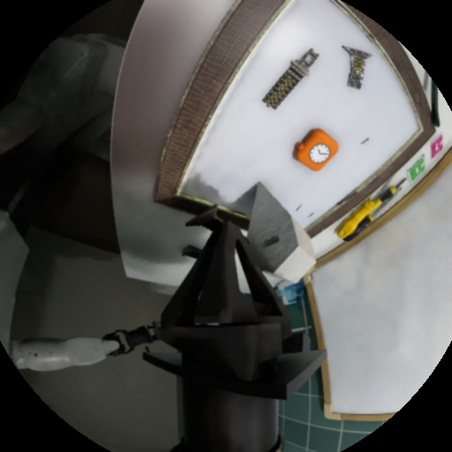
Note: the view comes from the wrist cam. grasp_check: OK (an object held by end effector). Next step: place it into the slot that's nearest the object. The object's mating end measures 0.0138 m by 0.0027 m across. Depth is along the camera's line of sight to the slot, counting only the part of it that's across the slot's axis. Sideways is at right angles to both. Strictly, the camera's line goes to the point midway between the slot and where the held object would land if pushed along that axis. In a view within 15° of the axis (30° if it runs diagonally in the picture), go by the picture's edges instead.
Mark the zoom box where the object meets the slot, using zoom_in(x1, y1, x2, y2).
zoom_in(190, 190, 290, 290)
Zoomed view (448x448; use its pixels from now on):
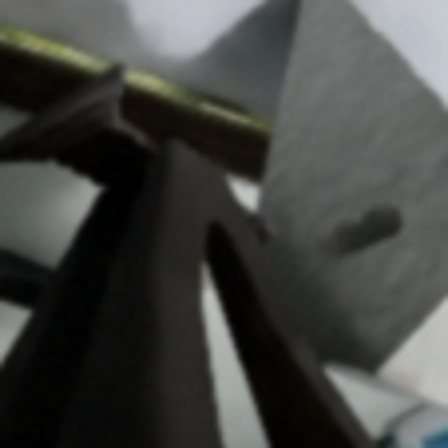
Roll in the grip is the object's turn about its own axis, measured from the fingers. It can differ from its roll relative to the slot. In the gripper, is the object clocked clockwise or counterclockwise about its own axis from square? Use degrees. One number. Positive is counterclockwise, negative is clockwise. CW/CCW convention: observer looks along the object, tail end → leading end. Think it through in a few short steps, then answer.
Across its leading end, its midline runs from x=254, y=239 to x=254, y=251
Square in the fingers, that would run from x=254, y=239 to x=255, y=251
So it's rolled about 2° clockwise
Final answer: -2
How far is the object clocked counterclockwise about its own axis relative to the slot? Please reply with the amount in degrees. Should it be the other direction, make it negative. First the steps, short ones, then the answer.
Across its leading end, its midline runs from x=254, y=239 to x=254, y=251
Matched to the slot, that would run from x=254, y=239 to x=255, y=251
So it's rolled about 1° clockwise
Final answer: -1
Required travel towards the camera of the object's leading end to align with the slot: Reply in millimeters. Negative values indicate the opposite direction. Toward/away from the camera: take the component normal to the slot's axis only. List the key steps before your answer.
Leading end at x=254, y=245, slot at x=358, y=233
Gap along the axis ≈ 3.2 mm
Pushed straight in, it lands at x=264, y=250
Its miss has a component of 70.3 px farther from the camera
Scale that way ≈ 3.87 px/mm
Offset = 70.3 / 3.87 = 18.2 mm
Final answer: 18.2
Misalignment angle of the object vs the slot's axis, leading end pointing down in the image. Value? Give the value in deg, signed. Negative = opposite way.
1
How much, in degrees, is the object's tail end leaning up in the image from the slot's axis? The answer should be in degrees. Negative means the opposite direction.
1
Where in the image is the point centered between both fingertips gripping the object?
x=161, y=178
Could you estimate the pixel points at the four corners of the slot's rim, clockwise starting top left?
x=316, y=234, x=397, y=198, x=403, y=232, x=319, y=266
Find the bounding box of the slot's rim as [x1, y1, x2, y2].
[316, 198, 403, 266]
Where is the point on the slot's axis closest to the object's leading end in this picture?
x=349, y=226
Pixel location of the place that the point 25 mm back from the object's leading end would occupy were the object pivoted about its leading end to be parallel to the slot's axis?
x=168, y=195
